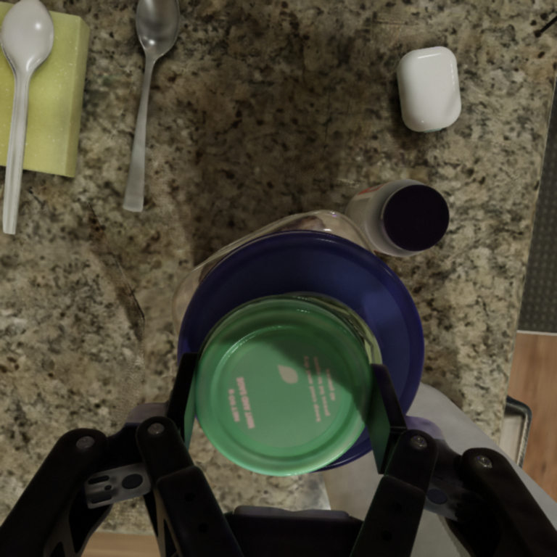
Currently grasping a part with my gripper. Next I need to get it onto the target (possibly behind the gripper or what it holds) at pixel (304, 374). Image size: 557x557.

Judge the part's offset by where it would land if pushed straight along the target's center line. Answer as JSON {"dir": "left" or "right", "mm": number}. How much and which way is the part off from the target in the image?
{"dir": "left", "mm": 9}
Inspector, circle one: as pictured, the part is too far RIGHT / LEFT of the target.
Left
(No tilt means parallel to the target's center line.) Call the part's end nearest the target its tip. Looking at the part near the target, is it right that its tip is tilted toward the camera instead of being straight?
Yes
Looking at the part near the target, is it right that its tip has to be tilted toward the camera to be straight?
No
